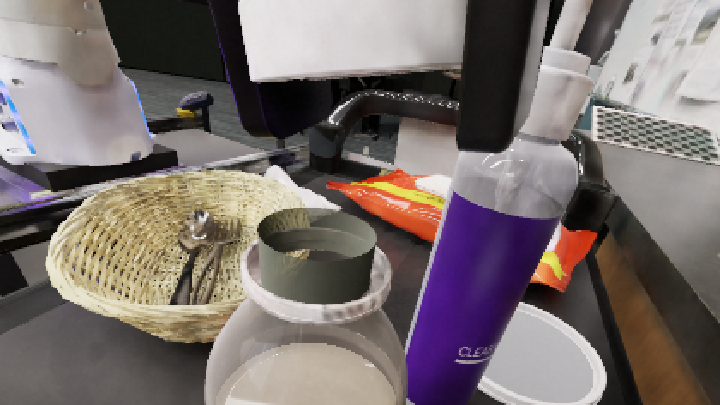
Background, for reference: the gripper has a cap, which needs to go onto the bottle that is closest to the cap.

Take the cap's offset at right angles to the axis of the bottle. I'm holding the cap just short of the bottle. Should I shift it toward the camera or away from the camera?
I should shift it away from the camera.

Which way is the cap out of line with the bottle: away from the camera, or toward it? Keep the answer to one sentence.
It is out of line toward the camera.

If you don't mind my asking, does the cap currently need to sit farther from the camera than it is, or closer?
farther

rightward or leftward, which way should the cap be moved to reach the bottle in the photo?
leftward

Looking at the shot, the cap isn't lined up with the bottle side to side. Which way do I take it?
Left

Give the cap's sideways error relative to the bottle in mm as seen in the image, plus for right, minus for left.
+5.8 mm

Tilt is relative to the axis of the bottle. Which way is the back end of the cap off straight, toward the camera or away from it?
Away from the camera, by 5°.

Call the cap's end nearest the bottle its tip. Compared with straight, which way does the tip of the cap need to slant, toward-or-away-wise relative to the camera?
Away from the camera

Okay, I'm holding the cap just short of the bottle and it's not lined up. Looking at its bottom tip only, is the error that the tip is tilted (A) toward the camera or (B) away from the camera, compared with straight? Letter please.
A

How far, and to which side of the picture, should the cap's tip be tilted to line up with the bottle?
11° to the left

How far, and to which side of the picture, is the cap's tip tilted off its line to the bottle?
11° to the right

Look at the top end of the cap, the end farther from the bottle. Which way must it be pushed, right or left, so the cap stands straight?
Right
